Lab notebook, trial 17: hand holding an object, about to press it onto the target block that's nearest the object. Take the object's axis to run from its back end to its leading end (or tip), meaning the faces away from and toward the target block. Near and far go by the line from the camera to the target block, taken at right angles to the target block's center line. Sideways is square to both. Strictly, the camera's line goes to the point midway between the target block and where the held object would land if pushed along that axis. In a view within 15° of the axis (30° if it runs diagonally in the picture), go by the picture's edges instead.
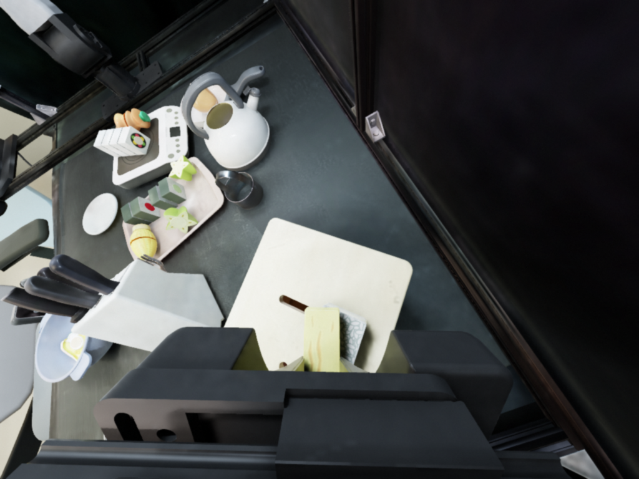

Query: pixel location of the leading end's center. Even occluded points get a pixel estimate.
(322, 361)
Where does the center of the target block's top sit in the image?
(328, 359)
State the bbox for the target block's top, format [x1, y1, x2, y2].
[291, 305, 366, 420]
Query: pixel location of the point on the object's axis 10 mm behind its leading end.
(321, 367)
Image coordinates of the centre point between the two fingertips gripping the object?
(320, 362)
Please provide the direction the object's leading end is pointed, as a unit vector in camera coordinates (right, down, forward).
[0.06, 0.20, 0.98]
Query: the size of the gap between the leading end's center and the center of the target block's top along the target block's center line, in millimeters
6.8 mm
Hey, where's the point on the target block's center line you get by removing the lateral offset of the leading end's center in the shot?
(326, 362)
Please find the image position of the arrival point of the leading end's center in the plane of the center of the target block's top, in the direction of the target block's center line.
(324, 358)
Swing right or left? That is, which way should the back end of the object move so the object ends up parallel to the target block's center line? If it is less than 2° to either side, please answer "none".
Left
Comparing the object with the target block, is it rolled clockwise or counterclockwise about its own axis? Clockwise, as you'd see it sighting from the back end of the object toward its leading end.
Counterclockwise
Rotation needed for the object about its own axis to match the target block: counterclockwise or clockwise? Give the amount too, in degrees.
Clockwise, 20°
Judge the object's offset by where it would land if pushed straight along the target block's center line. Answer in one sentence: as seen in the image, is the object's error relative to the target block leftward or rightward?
Its error is leftward.
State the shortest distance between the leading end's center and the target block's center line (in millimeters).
3.5 mm
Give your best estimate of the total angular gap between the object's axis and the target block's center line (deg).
10°
